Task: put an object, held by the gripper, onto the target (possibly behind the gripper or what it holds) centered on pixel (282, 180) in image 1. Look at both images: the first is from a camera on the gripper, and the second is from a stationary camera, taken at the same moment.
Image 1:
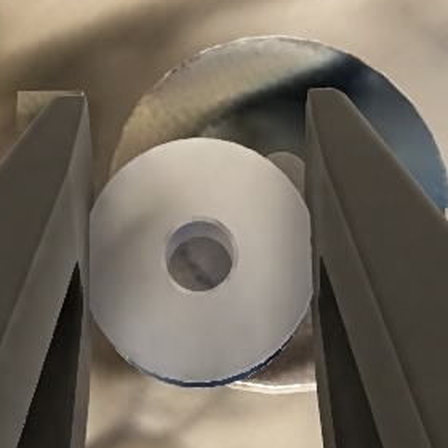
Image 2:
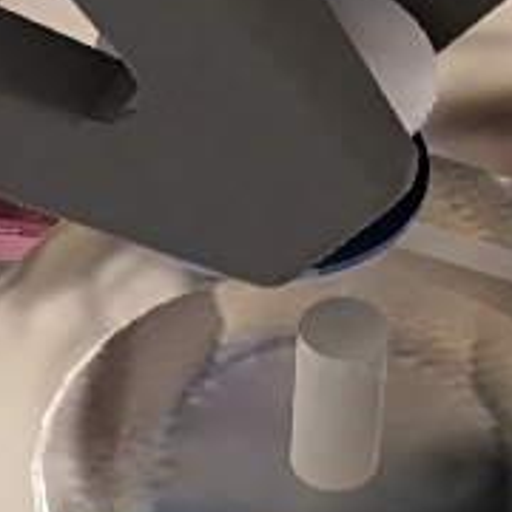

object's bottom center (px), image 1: x=200, y=269
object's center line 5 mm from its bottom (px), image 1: x=199, y=261
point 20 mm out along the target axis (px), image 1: x=291, y=132
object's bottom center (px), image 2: x=262, y=168
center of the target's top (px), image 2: x=344, y=327
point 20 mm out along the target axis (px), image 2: x=361, y=83
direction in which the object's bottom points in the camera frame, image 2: [-0.16, 0.72, 0.67]
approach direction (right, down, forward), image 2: [-0.16, 0.72, 0.67]
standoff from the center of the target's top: 3.4 mm
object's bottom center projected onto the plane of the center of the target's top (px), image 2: x=261, y=206
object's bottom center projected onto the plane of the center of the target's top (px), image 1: x=200, y=274
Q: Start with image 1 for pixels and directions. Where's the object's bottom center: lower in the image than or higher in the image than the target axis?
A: lower
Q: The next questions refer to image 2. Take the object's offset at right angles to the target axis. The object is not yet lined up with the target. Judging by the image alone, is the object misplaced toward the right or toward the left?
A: Toward the left
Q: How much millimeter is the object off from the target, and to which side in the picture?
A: 5.6 mm to the left
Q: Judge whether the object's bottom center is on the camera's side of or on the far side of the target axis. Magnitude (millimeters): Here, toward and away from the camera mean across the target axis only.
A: far side, 10.7 mm
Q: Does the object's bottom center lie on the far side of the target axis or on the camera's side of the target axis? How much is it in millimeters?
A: far side, 10.7 mm
